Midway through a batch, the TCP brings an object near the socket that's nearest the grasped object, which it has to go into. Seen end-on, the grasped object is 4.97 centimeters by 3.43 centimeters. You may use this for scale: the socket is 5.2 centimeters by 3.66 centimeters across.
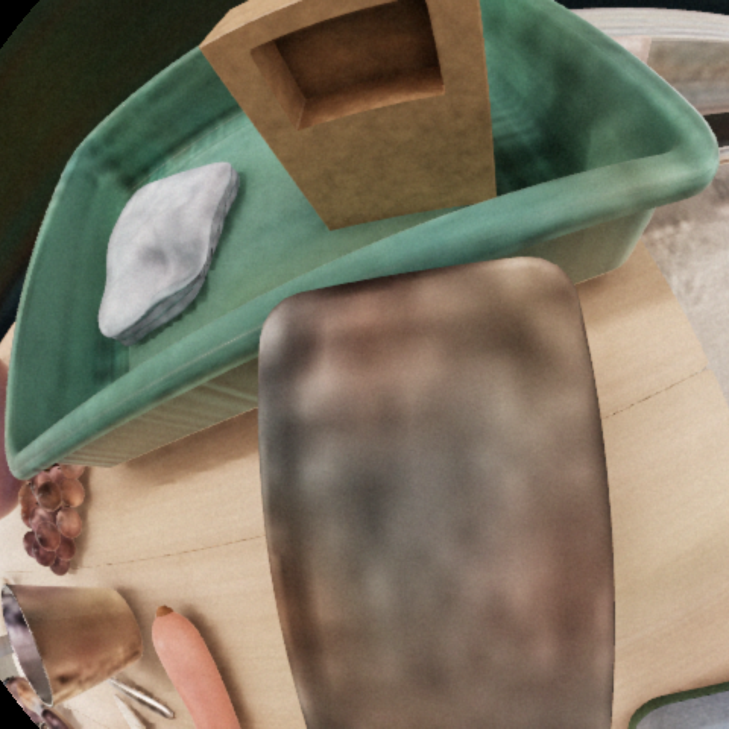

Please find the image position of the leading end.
[422, 309]
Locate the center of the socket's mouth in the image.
[350, 67]
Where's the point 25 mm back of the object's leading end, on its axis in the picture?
[435, 443]
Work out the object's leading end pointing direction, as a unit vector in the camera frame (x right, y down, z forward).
[-0.10, -0.96, 0.26]
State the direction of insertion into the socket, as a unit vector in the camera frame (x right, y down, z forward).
[-0.08, -0.96, 0.27]
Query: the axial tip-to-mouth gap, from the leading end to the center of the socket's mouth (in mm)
80
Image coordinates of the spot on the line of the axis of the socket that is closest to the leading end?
[321, 301]
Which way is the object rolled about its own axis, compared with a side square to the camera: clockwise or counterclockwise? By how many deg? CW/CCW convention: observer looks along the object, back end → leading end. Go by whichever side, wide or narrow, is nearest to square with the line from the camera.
7.9° counterclockwise
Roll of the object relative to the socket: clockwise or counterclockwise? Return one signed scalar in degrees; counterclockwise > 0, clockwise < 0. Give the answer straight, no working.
-1.7
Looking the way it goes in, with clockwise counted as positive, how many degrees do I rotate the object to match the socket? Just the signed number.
-1.7
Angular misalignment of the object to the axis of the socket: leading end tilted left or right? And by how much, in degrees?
1.1° left
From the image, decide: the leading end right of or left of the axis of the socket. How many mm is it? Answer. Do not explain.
18 mm right
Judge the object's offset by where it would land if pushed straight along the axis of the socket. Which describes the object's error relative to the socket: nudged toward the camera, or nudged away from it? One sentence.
It's nudged away from the camera.
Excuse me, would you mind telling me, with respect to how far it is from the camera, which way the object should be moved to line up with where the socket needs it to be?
Nearer the camera
